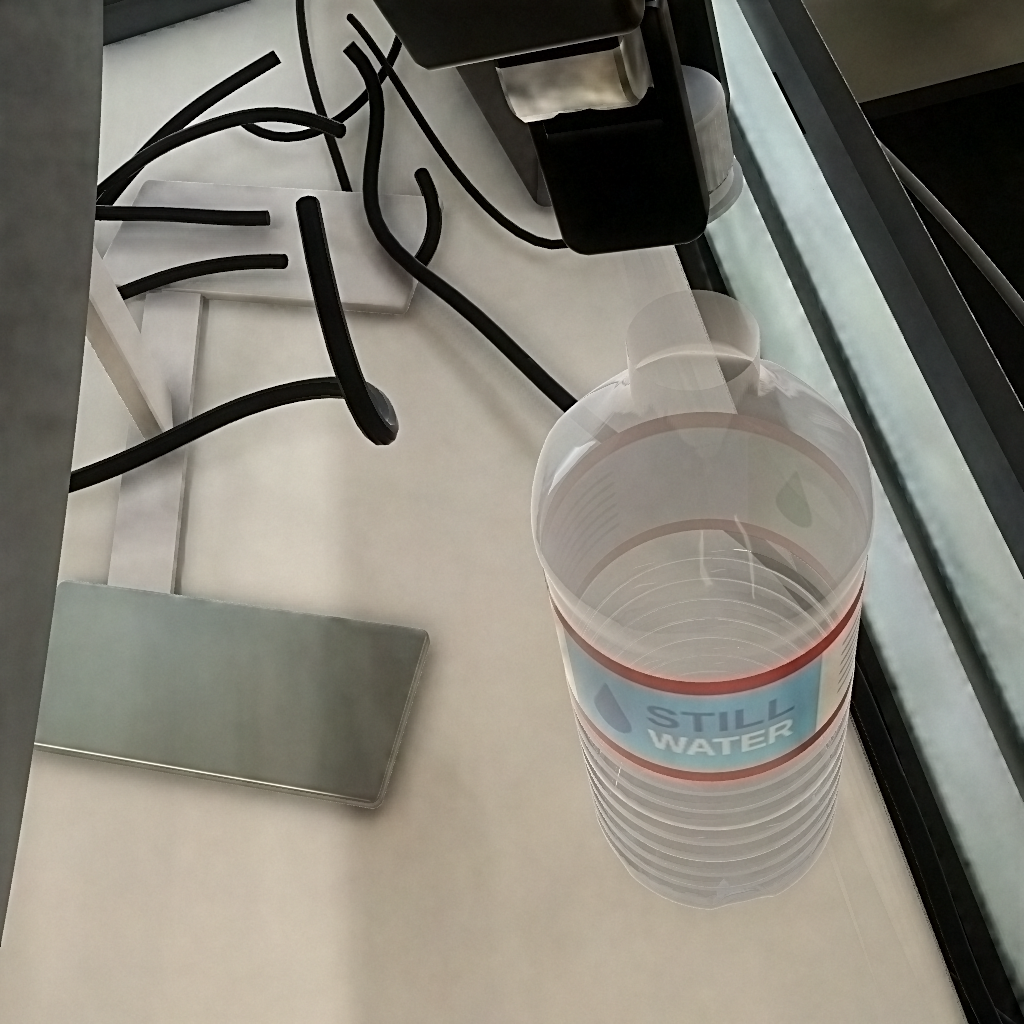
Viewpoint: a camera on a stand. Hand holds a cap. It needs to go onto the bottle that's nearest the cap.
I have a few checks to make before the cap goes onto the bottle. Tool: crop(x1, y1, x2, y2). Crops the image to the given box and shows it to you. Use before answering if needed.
crop(480, 50, 920, 490)
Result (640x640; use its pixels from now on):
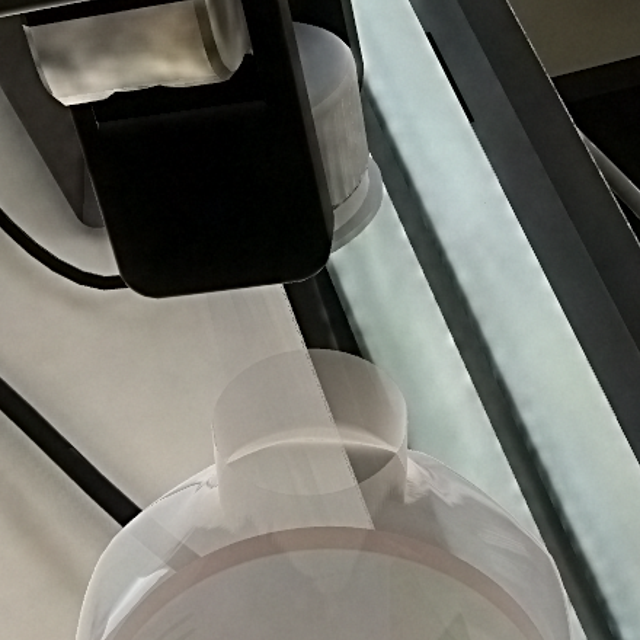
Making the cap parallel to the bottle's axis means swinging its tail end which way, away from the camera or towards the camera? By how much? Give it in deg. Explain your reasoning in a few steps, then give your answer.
If it were straight, the cap would be seen about 47° from end-on
It's seen about 60° from end-on
Its tail end leans 60 - 47 = 13° away from the camera, so its lower end points towards the camera
So: towards, 13°
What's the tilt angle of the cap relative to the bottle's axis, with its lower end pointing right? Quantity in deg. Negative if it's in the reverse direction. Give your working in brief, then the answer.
Lower end at (257, 213)
10 mm back along its center line: (241, 131)
If it were straight, that would be at (252, 141)
The difference has a component of 10.5 px left
At about 9.56 px/mm, that's 10.5 / 9.56 = 1.1 mm
Its tail end leans asin(1.1 / 10) = 6° that way, so its lower end points right
So: 6
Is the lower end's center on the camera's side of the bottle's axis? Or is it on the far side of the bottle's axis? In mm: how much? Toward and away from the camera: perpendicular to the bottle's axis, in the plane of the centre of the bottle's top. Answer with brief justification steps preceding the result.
Lower end at (257, 213), bottle at (312, 488)
Gap along the axis ≈ 34.6 mm
Pushed straight on, it lands at (271, 425)
Its miss has a component of 65.3 px away from the camera
Scale that way ≈ 6.28 px/mm
Offset = 65.3 / 6.28 = 10.4 mm
So: far side, 10.4 mm
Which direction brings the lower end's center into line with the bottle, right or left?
right
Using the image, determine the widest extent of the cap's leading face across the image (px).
255 px
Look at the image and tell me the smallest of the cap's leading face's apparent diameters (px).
130 px
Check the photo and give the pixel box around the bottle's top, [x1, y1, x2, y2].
[213, 414, 412, 566]
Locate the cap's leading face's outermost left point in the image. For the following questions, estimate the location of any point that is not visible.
(133, 236)
